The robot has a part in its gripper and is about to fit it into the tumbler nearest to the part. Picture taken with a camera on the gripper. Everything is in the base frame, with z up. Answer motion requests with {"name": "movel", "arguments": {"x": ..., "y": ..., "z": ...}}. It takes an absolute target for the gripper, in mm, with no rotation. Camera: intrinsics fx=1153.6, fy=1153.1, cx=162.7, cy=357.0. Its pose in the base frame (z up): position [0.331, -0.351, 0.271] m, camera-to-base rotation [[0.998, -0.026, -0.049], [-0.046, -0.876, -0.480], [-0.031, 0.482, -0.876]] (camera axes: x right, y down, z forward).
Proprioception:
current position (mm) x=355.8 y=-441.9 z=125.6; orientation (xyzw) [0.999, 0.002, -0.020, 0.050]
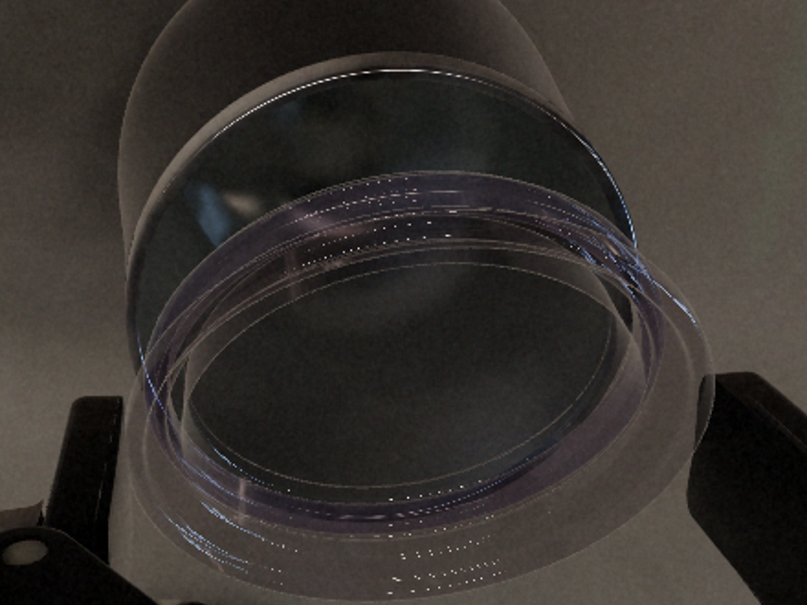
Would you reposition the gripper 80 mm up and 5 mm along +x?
{"name": "movel", "arguments": {"x": 360.8, "y": -441.9, "z": 205.6}}

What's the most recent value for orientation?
[0.999, 0.002, -0.020, 0.050]
